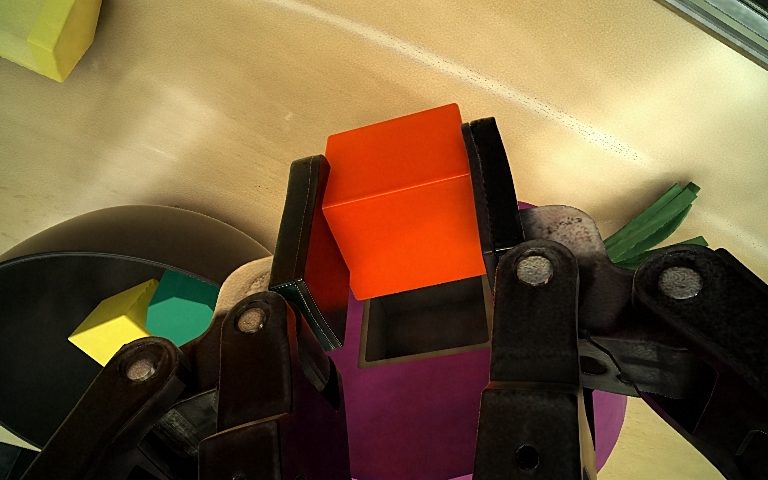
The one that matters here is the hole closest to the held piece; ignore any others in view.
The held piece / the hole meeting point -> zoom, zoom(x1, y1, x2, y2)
zoom(250, 50, 680, 480)
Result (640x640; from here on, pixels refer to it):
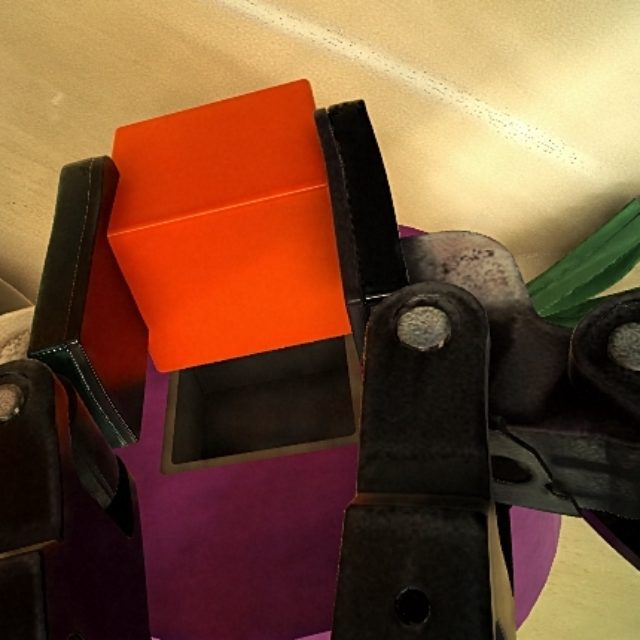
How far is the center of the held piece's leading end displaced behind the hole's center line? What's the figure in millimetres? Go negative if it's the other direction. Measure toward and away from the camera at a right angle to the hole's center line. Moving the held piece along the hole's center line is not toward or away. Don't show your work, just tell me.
-9.3
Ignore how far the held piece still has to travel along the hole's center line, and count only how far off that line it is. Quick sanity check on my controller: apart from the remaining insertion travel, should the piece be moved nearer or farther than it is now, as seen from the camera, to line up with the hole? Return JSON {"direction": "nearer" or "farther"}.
{"direction": "farther"}
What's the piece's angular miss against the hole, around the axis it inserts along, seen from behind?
3 degrees counterclockwise
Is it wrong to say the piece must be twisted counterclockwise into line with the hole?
Yes
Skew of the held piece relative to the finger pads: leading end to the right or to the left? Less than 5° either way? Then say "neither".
neither
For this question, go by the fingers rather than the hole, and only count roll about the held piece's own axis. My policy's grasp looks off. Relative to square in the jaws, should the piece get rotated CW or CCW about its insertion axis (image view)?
CW
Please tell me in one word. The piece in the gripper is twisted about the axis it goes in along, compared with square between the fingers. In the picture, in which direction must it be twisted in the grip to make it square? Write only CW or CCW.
CW
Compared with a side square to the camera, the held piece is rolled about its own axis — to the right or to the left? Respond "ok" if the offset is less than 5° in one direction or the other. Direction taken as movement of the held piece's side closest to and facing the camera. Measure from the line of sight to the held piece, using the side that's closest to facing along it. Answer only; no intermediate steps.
left
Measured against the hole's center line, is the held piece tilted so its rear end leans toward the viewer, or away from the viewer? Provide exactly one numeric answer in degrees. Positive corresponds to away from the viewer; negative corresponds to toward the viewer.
0
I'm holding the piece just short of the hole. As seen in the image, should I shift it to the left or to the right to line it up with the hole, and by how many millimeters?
To the left, 4.7 mm
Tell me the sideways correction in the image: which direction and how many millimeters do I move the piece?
Left, 4.7 mm
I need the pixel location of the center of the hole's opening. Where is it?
x=260, y=383
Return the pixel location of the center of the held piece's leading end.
x=255, y=290
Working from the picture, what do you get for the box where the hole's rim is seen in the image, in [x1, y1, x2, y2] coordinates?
[170, 309, 356, 465]
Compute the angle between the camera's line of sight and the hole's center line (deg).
46°
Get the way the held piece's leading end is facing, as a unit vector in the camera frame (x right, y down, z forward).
[0.28, 0.75, 0.60]
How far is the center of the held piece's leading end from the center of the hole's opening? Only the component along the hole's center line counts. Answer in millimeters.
29.5 mm
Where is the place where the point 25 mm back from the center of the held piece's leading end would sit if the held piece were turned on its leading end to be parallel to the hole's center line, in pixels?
x=211, y=165
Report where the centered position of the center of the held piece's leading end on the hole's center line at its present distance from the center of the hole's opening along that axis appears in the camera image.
x=217, y=268
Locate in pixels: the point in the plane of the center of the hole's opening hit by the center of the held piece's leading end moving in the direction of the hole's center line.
x=295, y=407
